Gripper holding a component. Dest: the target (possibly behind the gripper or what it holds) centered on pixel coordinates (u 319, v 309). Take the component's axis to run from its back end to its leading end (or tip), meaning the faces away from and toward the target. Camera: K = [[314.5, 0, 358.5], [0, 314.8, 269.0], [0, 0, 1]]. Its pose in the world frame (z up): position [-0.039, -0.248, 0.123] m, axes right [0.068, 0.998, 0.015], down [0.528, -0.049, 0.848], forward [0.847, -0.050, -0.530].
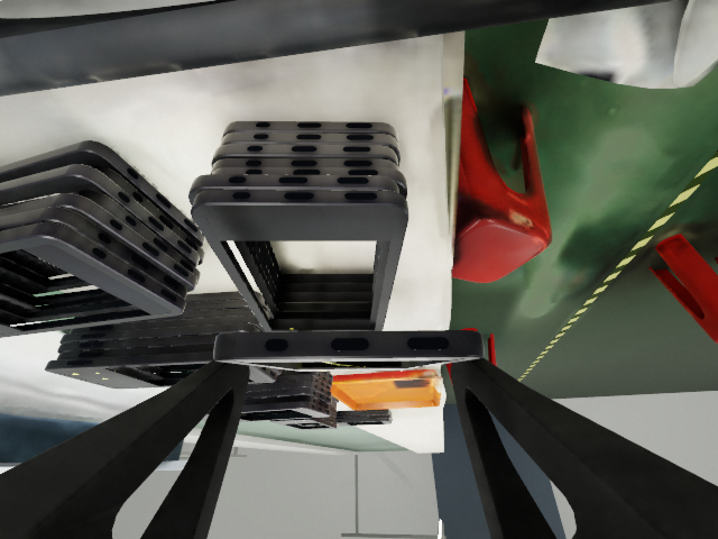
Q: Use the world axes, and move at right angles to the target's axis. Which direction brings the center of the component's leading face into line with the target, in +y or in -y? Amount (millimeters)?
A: -y, 17.3 mm
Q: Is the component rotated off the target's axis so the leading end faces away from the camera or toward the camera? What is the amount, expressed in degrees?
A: Toward, 13°
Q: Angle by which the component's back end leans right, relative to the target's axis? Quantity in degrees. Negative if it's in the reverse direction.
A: 1
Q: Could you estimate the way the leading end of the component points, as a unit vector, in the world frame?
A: [-0.23, 0.02, -0.97]
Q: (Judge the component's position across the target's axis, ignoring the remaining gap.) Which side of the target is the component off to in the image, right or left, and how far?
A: Right, 17.5 mm
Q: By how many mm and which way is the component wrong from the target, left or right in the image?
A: 17.5 mm right
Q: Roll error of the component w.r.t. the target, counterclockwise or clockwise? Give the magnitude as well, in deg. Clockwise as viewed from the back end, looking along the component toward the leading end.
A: 0°
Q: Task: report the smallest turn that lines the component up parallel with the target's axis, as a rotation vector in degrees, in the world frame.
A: [-1, -13, 0]
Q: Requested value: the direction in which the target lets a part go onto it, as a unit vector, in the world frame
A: [0.00, 0.00, -1.00]
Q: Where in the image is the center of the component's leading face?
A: (351, 350)
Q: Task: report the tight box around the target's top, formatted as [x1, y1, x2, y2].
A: [179, 202, 414, 354]
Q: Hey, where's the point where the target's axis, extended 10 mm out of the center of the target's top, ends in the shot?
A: (318, 326)
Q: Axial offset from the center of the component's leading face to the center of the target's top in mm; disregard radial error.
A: 22.7 mm
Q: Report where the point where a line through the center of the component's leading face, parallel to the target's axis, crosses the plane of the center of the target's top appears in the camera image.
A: (351, 309)
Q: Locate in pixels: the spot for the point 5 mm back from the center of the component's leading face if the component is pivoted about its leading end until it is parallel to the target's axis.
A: (351, 360)
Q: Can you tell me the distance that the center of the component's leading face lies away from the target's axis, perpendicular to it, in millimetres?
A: 17.5 mm
